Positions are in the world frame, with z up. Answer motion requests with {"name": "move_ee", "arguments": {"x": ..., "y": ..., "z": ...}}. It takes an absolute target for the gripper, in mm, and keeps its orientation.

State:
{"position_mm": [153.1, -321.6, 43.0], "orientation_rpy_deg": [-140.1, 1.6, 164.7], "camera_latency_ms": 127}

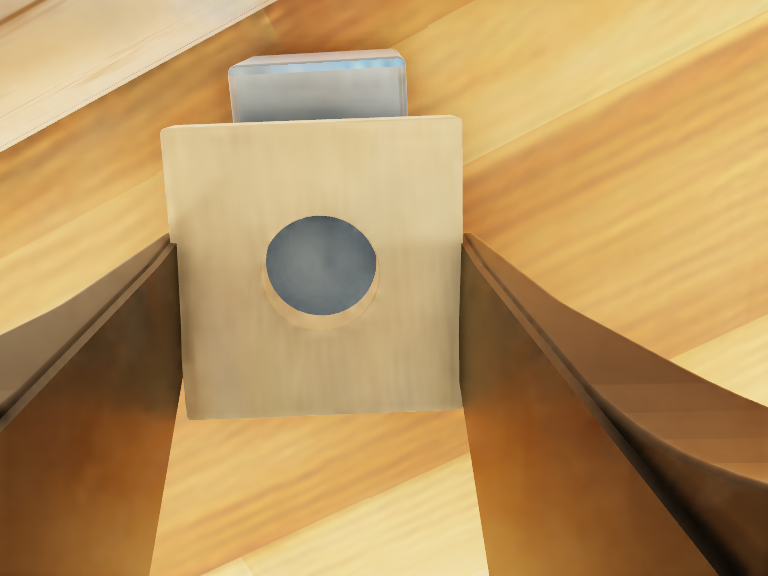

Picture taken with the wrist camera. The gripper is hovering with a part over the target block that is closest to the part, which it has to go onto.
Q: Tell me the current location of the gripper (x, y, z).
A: [153.1, -321.6, 43.0]
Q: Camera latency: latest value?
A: 127 ms
